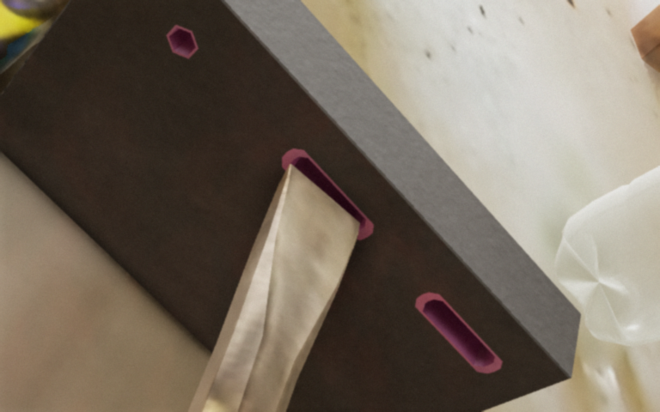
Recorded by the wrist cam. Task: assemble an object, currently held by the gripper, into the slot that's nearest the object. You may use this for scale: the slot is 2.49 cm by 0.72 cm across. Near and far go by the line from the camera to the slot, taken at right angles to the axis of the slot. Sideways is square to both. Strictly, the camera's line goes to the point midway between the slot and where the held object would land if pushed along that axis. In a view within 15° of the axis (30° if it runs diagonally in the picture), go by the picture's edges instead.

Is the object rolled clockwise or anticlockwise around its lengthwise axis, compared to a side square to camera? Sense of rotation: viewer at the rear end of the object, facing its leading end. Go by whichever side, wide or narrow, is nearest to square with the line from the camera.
Clockwise
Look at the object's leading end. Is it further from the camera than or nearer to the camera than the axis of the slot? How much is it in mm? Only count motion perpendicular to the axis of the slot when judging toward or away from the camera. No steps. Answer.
Nearer, 3 mm
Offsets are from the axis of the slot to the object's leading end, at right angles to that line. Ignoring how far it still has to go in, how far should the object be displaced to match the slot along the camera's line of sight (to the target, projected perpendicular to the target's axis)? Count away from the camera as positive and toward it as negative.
+3 mm
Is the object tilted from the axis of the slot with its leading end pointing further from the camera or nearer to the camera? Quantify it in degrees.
Nearer, 3°
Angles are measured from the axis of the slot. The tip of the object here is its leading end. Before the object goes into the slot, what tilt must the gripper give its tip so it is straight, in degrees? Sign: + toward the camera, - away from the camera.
-3°
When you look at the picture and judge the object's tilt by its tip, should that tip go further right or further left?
The tip should go further right.
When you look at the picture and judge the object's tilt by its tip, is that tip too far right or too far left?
The tip is too far left.
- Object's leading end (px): (325, 194)
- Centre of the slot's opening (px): (327, 195)
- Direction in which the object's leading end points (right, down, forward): [0.25, -0.64, 0.73]
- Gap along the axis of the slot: 4 mm
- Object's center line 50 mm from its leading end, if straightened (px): (236, 328)
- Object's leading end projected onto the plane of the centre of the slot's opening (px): (330, 186)
